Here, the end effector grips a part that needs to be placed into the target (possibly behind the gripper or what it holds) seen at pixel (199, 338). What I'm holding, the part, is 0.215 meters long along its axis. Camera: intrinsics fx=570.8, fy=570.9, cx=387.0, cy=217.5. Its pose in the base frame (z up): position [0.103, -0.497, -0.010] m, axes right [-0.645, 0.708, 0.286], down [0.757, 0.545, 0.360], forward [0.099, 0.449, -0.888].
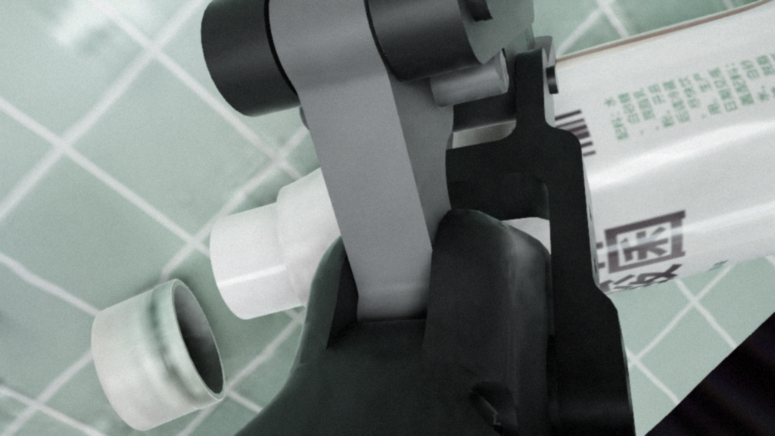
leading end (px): (236, 267)
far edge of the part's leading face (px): (256, 264)
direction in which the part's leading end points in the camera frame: [-0.96, 0.26, 0.14]
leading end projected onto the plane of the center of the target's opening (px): (176, 291)
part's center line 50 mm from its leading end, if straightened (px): (396, 204)
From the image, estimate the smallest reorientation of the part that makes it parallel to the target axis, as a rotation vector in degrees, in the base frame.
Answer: [-9, -15, -1]
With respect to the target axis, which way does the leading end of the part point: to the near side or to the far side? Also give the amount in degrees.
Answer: far side, 15.7°
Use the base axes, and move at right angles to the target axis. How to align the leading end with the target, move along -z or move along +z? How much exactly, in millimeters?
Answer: +z, 2.3 mm
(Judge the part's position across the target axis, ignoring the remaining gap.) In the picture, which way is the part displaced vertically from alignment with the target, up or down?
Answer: Up
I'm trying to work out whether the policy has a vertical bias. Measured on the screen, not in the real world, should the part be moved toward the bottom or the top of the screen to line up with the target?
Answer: Bottom
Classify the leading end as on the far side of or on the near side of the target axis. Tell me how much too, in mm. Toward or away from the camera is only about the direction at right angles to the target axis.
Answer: near side, 5.2 mm
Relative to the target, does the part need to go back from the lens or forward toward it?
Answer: Back from the lens, 5.2 mm.
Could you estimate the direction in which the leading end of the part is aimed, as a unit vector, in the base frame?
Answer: [0.82, -0.47, -0.31]
